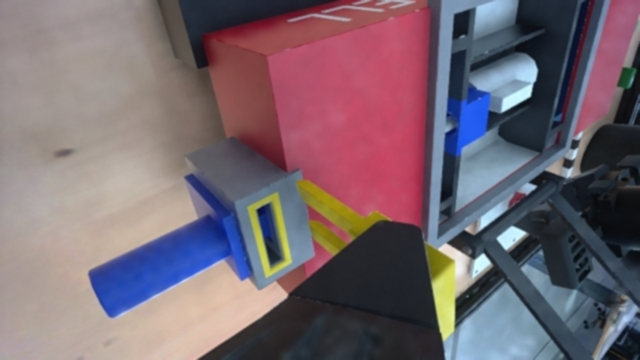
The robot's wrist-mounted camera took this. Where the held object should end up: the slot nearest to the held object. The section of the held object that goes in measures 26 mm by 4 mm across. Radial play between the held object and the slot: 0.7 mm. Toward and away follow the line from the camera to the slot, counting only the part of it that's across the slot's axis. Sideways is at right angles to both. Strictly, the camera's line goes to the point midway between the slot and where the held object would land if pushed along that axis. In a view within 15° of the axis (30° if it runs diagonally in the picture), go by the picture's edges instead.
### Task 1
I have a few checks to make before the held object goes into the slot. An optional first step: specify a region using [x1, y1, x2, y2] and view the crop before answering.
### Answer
[190, 70, 480, 360]
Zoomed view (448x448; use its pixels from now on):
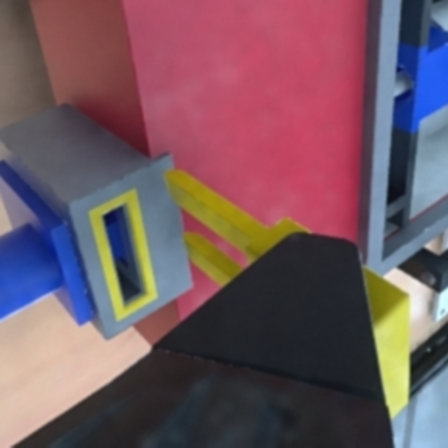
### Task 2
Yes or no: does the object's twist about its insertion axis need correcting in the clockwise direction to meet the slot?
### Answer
Yes
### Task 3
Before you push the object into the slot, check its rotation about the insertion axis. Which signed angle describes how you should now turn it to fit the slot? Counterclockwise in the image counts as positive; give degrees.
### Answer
-7°
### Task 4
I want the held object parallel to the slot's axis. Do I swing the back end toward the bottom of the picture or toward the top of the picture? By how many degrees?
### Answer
0°
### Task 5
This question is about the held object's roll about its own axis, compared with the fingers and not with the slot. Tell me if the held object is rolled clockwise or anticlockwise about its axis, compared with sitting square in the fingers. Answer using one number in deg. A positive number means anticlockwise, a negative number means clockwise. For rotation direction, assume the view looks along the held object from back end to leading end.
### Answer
+5
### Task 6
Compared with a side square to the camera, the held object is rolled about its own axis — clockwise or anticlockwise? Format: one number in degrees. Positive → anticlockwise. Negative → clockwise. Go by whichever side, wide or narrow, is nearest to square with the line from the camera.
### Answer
-27
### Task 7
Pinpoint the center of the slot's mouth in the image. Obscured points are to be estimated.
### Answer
(126, 258)
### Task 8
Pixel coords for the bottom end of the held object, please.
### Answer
(176, 210)
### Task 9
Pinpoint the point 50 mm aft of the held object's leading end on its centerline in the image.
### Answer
(339, 334)
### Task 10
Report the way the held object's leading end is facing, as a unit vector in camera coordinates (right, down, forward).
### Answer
[-0.60, -0.39, 0.70]
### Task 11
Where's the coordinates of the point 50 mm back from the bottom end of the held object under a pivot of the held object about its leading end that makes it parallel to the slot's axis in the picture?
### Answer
(340, 332)
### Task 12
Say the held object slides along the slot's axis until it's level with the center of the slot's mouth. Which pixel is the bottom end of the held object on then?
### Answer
(168, 204)
